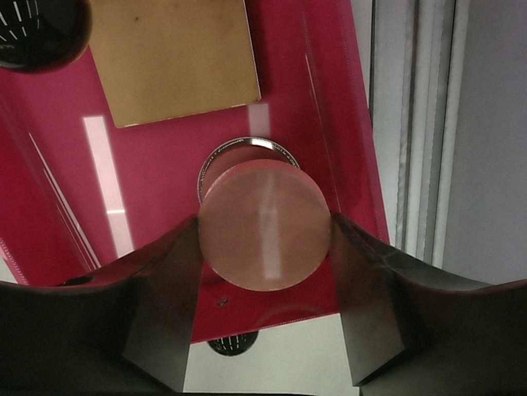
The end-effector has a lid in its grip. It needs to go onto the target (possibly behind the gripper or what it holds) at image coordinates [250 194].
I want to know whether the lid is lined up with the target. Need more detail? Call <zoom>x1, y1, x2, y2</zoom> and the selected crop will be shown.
<zoom>90, 90, 320, 320</zoom>
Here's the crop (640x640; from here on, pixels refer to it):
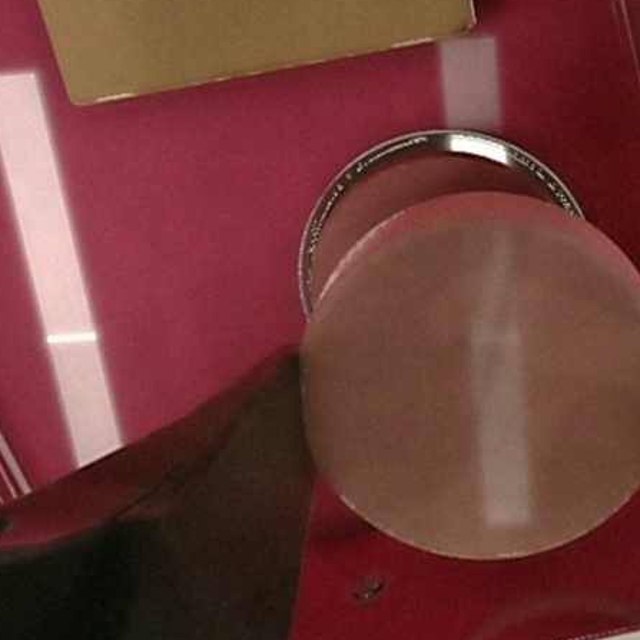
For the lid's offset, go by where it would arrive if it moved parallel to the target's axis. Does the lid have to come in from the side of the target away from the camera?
Yes
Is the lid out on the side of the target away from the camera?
Yes
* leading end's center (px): (485, 364)
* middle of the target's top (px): (445, 291)
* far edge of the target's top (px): (437, 414)
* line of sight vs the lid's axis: 24 degrees
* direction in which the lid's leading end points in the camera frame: [0.02, -0.34, 0.94]
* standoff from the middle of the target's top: 21.5 mm
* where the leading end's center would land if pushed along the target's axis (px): (486, 315)
